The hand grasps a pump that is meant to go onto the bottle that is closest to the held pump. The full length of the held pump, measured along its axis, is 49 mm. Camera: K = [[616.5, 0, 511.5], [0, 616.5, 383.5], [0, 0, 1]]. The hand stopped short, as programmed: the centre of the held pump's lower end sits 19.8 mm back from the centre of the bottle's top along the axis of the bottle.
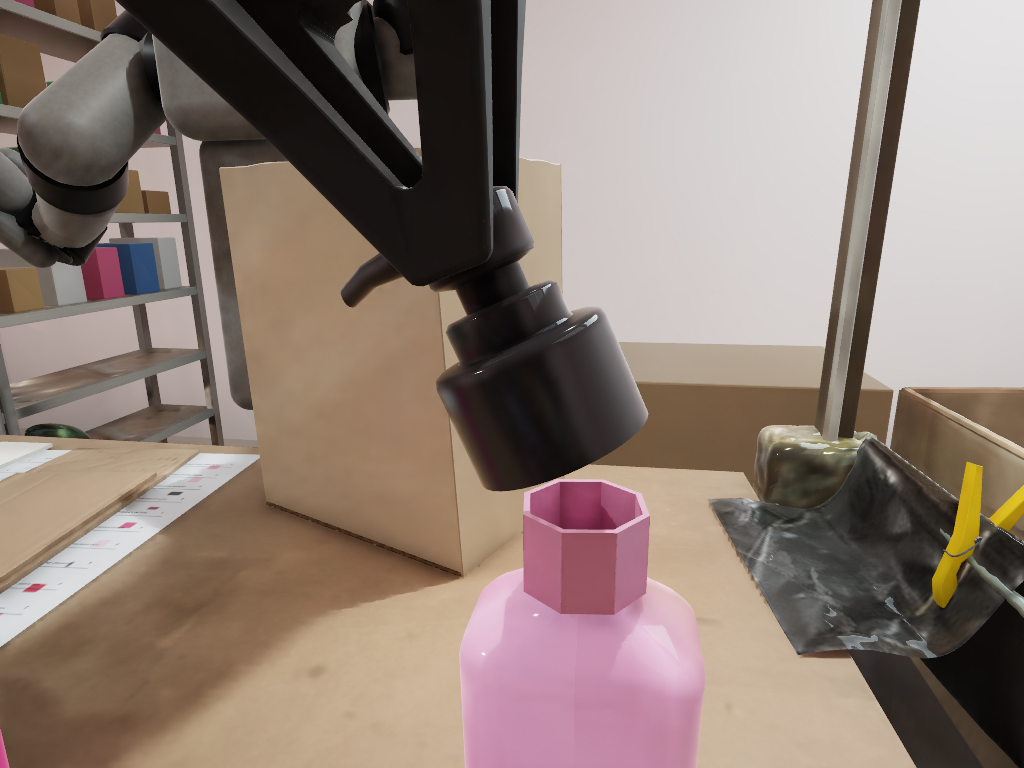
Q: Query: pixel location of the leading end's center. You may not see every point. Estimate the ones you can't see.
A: [562, 444]
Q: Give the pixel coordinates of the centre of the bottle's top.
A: [584, 503]
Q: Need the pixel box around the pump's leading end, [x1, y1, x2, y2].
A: [481, 404, 647, 491]
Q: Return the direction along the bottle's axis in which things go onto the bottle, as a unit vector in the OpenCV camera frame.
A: [0.01, 0.97, 0.25]
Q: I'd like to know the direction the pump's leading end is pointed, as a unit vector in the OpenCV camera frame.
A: [0.41, 0.90, 0.15]
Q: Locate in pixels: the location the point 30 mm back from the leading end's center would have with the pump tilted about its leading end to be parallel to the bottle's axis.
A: [564, 291]
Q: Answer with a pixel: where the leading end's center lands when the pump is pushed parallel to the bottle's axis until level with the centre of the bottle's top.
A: [561, 536]
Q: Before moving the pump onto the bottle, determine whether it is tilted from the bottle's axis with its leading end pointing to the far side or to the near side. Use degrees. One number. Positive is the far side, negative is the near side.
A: -2
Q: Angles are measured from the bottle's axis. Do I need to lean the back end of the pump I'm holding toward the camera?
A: Yes.
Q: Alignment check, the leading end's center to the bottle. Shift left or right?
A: right
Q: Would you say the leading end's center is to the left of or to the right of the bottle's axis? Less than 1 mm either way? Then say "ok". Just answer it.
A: left
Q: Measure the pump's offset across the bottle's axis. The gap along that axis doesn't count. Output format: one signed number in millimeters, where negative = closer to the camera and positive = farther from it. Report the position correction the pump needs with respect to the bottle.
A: 16
